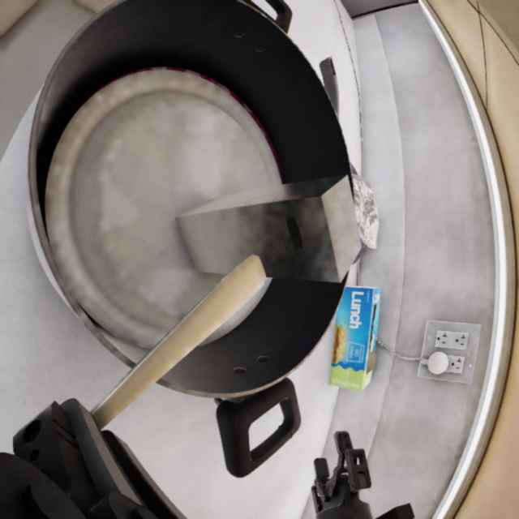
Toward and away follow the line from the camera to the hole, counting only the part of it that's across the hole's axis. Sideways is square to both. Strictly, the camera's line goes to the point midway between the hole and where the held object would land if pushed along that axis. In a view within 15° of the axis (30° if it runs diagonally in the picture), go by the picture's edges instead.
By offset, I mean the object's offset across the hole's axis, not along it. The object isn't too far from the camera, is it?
Yes, it is.

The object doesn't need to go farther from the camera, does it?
No, it doesn't.
